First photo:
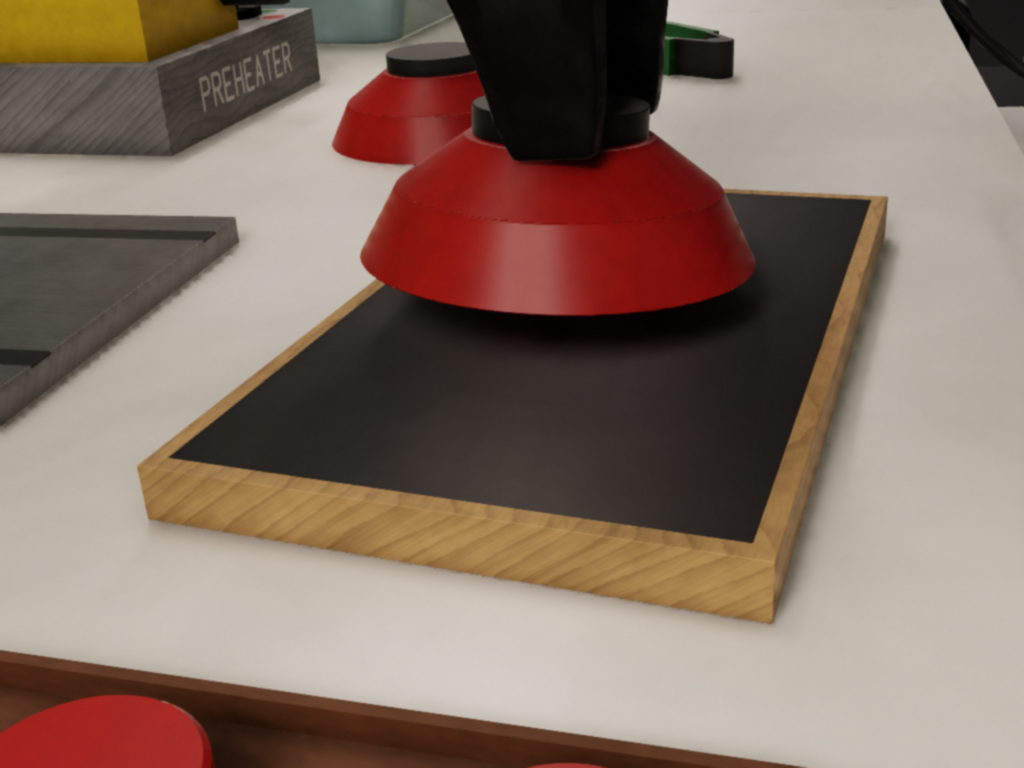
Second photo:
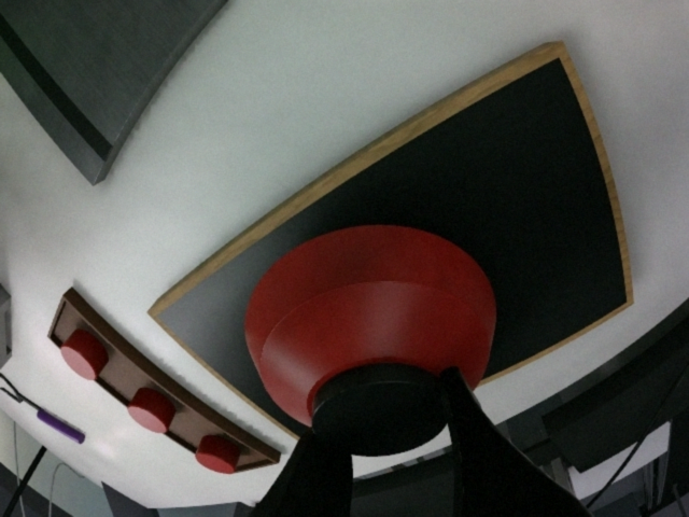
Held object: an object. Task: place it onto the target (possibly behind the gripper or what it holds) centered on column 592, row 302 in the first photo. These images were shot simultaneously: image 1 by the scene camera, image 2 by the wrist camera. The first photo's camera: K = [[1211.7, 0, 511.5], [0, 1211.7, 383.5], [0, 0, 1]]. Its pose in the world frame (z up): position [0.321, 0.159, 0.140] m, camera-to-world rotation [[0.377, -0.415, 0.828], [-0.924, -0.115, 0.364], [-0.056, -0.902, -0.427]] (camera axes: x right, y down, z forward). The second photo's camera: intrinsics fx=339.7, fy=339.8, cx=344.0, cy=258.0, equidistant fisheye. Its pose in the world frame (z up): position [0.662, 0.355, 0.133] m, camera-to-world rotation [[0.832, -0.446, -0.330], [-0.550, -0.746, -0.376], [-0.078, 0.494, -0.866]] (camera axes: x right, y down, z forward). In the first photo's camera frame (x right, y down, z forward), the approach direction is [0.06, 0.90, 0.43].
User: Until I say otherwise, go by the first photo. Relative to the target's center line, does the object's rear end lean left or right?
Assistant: right
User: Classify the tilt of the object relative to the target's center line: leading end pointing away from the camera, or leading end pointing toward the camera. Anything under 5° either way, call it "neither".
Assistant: neither
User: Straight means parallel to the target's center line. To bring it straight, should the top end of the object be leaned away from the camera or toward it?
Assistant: Lean it 3 degrees toward the camera.
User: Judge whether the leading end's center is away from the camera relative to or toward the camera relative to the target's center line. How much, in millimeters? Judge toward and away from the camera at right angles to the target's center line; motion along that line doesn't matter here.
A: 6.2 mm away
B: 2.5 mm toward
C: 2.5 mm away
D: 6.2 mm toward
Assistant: D
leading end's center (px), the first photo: (556, 252)
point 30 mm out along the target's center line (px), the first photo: (589, 198)
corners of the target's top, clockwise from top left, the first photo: (133, 466), (504, 177), (889, 196), (777, 563)
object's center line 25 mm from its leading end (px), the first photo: (559, 160)
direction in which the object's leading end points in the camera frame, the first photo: [-0.01, 0.93, 0.37]
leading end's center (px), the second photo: (373, 343)
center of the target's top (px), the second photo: (398, 319)
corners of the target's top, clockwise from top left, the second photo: (145, 312), (562, 38), (634, 303), (303, 445)
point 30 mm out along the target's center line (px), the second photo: (401, 368)
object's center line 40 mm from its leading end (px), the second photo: (381, 425)
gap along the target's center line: 17.2 mm
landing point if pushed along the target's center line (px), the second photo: (373, 317)
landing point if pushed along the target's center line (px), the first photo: (559, 311)
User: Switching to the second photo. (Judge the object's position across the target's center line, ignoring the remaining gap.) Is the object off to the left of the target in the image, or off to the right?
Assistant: It's off to the left.
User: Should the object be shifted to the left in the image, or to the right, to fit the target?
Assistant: It should be shifted to the right.
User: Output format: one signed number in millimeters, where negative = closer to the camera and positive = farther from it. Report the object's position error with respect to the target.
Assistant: -1.5
